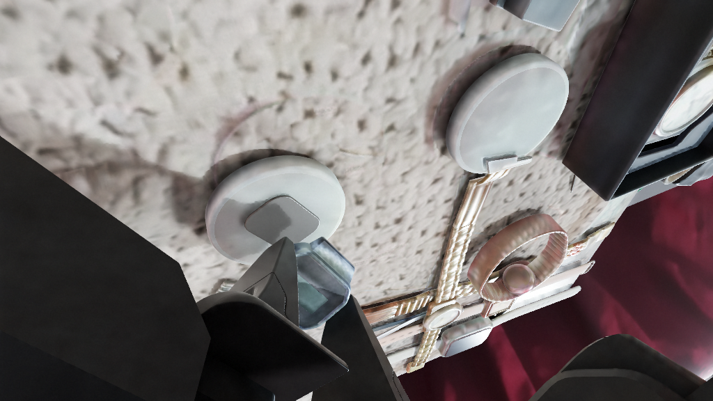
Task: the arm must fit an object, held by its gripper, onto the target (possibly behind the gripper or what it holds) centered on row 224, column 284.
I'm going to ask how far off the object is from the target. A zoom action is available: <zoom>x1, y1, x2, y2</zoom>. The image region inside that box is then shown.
<zoom>150, 180, 360, 390</zoom>
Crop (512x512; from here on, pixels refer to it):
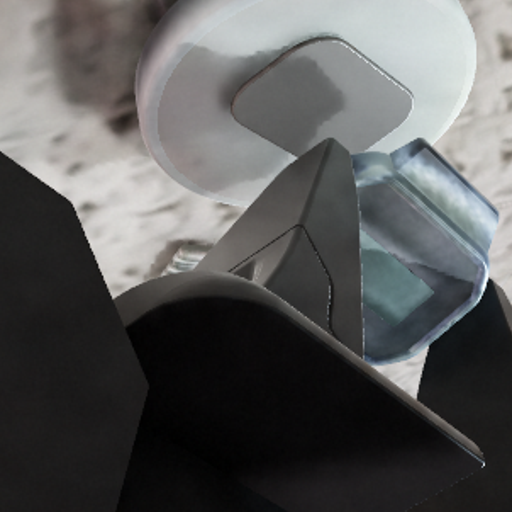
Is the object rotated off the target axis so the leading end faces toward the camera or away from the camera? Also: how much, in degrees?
Away, 22°
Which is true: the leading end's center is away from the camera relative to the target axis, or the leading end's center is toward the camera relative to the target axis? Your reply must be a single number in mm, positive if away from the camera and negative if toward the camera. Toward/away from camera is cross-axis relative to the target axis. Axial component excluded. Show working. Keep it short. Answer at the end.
Leading end at (371, 248), target at (327, 108)
Gap along the axis ≈ 20.9 mm
Pushed straight on, it lands at (339, 151)
Its miss has a component of 44.4 px away from the camera
Scale that way ≈ 3.72 px/mm
Offset = 44.4 / 3.72 = 11.9 mm
=> 11.9
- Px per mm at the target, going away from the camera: 3.9
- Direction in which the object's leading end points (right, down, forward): [-0.28, -0.39, 0.88]
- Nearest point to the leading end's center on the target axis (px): (361, 207)
